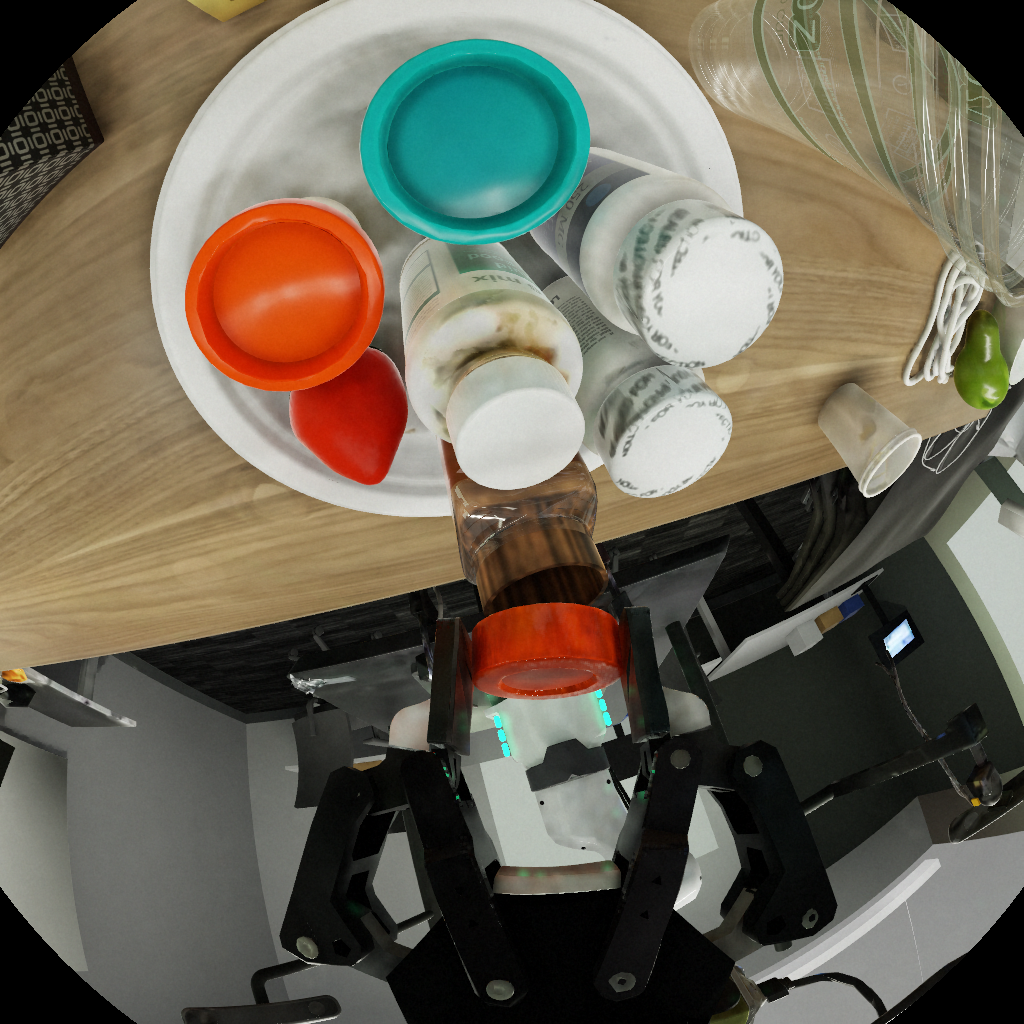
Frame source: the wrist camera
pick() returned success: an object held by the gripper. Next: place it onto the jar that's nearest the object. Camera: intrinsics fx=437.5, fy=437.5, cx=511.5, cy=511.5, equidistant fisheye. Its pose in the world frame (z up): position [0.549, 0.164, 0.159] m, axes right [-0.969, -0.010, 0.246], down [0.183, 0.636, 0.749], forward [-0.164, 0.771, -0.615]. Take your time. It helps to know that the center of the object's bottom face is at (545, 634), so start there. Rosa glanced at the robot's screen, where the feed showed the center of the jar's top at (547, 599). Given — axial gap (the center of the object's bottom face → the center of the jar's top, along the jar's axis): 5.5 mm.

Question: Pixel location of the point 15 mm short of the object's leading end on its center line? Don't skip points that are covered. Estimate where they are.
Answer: (547, 682)

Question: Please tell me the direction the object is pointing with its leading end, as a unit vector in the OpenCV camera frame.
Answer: [-0.02, -0.78, 0.62]

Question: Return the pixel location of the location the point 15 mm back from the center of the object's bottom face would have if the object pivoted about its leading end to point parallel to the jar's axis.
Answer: (559, 680)

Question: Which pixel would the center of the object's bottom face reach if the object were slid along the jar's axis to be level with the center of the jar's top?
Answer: (540, 618)

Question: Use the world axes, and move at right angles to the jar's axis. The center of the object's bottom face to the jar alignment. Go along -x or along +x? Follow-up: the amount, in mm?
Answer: -x, 1.5 mm

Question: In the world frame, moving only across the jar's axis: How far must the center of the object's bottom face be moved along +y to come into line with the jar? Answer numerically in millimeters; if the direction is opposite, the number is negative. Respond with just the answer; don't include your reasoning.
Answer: -11.7

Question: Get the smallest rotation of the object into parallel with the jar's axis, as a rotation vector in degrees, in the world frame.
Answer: [1, -13, 0]

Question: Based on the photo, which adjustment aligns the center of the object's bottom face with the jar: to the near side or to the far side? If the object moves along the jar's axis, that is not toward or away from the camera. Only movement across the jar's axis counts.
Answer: Near side

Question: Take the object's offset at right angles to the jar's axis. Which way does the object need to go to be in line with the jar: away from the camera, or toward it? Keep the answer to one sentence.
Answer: It needs to go toward the camera.

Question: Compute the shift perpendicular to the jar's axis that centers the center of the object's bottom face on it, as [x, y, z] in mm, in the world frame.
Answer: [-1.5, -11.7, 0.0]

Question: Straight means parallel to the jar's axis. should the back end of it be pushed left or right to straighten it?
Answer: right

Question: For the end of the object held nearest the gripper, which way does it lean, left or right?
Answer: left
